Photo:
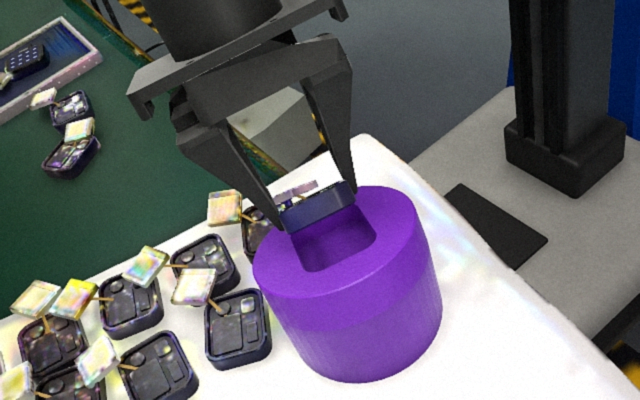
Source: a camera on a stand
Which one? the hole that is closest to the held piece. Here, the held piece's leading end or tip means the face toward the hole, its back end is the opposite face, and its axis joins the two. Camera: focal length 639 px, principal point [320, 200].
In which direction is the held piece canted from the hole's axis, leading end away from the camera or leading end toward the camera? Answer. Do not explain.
toward

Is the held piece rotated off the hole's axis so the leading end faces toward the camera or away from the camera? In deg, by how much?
26° toward

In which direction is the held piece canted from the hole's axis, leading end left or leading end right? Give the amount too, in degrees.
1° right

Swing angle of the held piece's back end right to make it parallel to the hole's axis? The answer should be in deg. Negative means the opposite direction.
1

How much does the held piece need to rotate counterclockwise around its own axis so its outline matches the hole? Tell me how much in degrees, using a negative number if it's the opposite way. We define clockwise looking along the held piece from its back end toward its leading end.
2

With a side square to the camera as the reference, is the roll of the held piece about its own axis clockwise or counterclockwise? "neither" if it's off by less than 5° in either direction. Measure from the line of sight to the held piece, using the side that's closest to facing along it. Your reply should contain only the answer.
neither
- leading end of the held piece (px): [321, 216]
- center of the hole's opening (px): [331, 236]
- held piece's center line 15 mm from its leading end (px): [309, 191]
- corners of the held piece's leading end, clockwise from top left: [289, 229], [352, 198], [358, 201], [287, 237]
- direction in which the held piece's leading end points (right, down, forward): [0.44, 0.89, 0.04]
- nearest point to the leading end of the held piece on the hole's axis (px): [322, 216]
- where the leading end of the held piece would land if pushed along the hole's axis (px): [330, 236]
